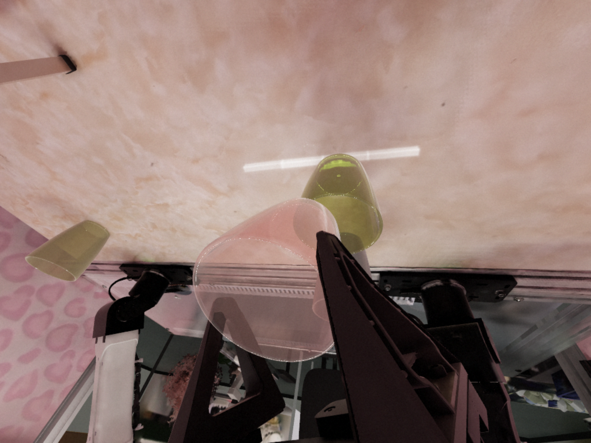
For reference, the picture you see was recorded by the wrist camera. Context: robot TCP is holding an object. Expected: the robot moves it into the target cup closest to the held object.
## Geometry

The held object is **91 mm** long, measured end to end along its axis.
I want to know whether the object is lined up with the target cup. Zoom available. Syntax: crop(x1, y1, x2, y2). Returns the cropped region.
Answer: crop(210, 80, 530, 400)
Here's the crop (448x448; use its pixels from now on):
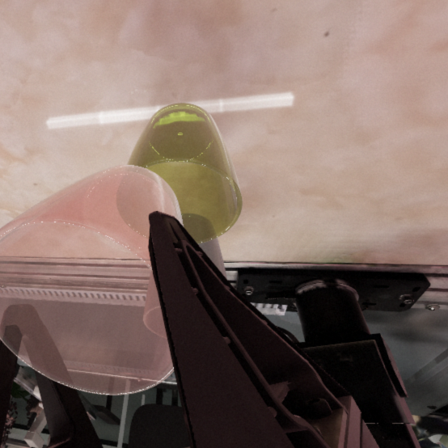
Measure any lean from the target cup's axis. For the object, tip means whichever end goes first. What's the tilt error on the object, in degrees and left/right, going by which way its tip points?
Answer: 7° right
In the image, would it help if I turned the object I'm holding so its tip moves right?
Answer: No
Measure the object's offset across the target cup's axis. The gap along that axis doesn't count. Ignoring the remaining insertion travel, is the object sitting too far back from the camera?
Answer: No.
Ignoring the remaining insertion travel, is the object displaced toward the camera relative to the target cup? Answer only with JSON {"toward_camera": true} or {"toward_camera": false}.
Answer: {"toward_camera": true}
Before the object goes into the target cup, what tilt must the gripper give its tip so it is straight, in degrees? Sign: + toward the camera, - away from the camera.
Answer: +20°
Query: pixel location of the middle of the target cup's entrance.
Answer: x=176, y=208
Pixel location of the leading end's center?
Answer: x=130, y=210
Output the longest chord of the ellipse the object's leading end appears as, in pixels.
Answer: 98
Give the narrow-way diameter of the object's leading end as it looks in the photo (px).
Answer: 85
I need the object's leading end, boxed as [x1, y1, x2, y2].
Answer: [85, 164, 180, 252]
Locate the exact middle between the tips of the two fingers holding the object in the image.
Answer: x=79, y=271
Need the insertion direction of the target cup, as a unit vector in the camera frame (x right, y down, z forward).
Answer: [0.17, -0.69, 0.70]
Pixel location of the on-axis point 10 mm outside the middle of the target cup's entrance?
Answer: x=175, y=219
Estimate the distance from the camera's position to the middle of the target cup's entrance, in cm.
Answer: 21.1 cm
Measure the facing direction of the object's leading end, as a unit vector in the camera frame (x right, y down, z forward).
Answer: [0.27, -0.40, 0.88]
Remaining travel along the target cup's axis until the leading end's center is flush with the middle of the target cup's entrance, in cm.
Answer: 1.6 cm
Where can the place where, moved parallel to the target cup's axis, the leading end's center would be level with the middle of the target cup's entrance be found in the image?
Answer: x=134, y=193
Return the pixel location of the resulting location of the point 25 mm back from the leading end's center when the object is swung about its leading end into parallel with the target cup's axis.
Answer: x=124, y=242
